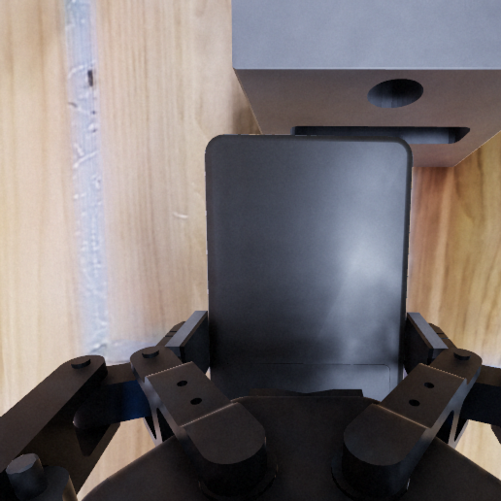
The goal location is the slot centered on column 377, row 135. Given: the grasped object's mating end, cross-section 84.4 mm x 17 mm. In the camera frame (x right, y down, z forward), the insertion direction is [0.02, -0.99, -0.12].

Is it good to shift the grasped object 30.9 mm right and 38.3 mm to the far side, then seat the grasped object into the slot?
Yes. It's already straight, so go ahead.
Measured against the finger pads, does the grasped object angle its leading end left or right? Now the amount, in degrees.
0°
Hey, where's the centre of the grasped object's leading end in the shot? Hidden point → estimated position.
(309, 139)
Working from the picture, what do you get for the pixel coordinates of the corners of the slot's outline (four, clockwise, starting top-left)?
(288, 125), (474, 126), (455, 144), (292, 143)
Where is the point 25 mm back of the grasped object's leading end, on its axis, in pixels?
(308, 201)
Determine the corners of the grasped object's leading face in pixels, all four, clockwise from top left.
(211, 130), (406, 133), (396, 147), (221, 145)
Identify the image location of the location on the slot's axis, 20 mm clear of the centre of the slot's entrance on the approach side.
(375, 176)
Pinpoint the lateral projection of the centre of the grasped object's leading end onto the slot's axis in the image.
(375, 167)
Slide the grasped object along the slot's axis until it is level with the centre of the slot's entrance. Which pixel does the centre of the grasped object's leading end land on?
(309, 99)
